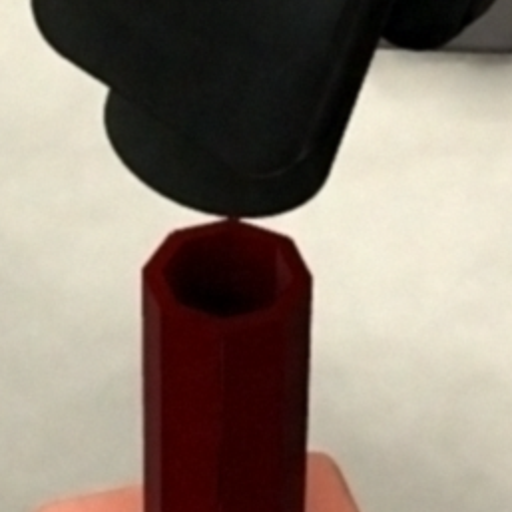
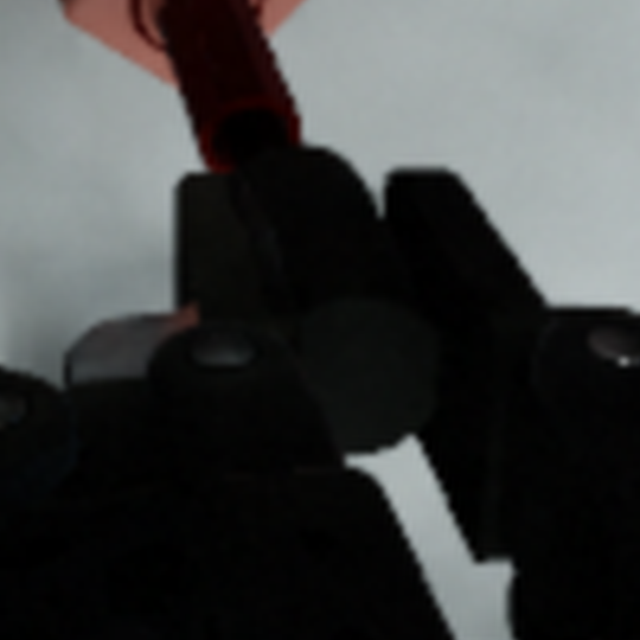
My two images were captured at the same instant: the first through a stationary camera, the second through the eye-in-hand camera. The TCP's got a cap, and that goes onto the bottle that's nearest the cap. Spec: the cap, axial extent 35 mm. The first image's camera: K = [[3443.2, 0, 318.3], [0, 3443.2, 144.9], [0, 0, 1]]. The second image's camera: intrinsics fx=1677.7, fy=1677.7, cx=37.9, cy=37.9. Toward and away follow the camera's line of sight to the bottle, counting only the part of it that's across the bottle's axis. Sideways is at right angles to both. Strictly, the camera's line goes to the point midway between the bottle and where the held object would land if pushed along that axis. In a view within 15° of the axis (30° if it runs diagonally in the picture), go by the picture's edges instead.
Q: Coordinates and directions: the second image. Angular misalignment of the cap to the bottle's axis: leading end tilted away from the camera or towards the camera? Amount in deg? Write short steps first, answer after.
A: Leading end at (293, 214)
30 mm back along its center line: (345, 352)
If it were straight, that would be at (369, 410)
The difference has a component of 55.2 px towards the camera
At about 7.65 px/mm, that's 55.2 / 7.65 = 7.2 mm
Its rear end leans asin(7.2 / 30) = 14° that way, so its leading end points away from the camera
Answer: Away, 14°
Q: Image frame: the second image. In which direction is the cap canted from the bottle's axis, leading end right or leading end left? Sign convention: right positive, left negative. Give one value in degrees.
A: 0
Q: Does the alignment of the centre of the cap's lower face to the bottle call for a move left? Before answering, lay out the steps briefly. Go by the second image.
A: Leading end at (293, 214), bottle at (251, 140)
Gap along the axis ≈ 14.3 mm
Pushed straight on, it lands at (264, 138)
Its miss has a component of 13.0 px right
Scale that way ≈ 8.65 px/mm
Offset = 13.0 / 8.65 = 1.5 mm
Answer: Yes
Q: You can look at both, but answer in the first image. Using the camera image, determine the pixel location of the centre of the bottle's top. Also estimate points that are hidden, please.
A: (227, 273)
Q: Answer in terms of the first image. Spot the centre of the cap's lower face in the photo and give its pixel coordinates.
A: (217, 137)
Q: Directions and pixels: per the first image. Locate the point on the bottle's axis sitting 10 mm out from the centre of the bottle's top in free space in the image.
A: (228, 171)
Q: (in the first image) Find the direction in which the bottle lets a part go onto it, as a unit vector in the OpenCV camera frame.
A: [-0.03, 0.77, 0.64]
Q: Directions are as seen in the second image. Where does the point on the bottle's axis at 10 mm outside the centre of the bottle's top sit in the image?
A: (270, 192)
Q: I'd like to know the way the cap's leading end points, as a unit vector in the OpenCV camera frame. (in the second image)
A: [-0.02, -0.33, 0.95]
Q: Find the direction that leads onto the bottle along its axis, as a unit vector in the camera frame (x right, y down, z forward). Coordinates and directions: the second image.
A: [-0.11, -0.53, 0.84]
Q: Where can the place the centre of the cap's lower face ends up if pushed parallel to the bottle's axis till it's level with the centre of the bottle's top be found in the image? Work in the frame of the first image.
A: (216, 285)
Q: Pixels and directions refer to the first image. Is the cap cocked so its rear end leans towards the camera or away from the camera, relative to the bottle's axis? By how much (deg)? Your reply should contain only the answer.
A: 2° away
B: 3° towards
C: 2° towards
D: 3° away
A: B
